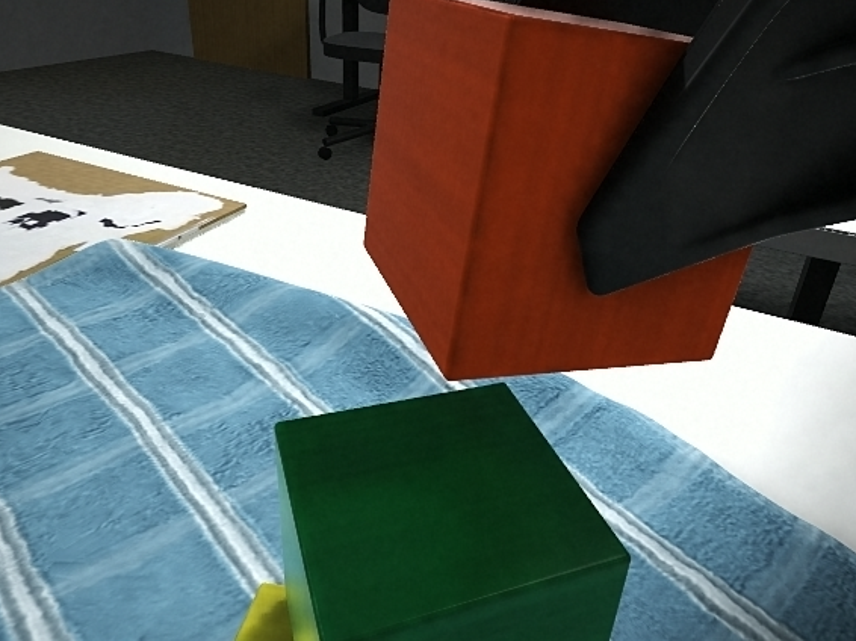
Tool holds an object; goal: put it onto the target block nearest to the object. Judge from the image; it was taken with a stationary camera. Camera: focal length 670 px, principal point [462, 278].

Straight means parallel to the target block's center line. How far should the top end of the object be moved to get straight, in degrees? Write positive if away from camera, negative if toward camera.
-4°
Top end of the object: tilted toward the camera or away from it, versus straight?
Away
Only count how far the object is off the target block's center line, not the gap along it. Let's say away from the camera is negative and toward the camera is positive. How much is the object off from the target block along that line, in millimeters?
-22.5 mm
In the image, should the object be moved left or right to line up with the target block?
Left
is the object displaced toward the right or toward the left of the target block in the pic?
toward the right
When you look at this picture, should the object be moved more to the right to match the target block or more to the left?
left
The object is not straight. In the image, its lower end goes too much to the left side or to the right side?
left
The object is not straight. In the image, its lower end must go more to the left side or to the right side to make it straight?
right
